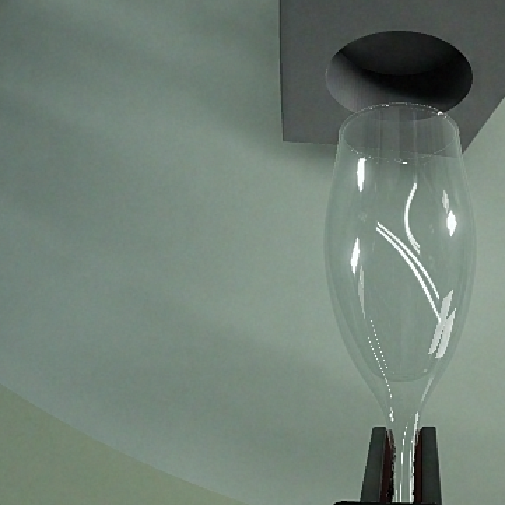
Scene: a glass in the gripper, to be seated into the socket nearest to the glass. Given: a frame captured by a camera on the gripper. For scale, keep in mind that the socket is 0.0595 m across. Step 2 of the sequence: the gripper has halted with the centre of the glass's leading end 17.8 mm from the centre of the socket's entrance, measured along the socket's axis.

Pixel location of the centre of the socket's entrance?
(399, 81)

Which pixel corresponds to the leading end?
(398, 134)

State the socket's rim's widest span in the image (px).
147

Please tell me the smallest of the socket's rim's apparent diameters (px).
91

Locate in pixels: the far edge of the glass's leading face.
(398, 160)

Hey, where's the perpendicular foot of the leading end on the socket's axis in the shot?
(398, 117)

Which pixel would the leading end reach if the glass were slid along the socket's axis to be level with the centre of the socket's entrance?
(399, 99)

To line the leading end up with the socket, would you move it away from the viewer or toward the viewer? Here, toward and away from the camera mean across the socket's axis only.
toward

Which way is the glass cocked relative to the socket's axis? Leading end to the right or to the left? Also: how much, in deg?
0°

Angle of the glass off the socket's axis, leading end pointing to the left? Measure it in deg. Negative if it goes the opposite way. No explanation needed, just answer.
0

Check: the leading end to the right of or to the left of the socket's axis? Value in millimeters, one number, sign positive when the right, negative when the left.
+0.2

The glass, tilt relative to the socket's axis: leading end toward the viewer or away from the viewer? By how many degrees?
3° toward

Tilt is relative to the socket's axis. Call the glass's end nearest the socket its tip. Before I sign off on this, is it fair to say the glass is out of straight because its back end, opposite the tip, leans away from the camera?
Yes

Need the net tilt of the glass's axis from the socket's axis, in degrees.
3
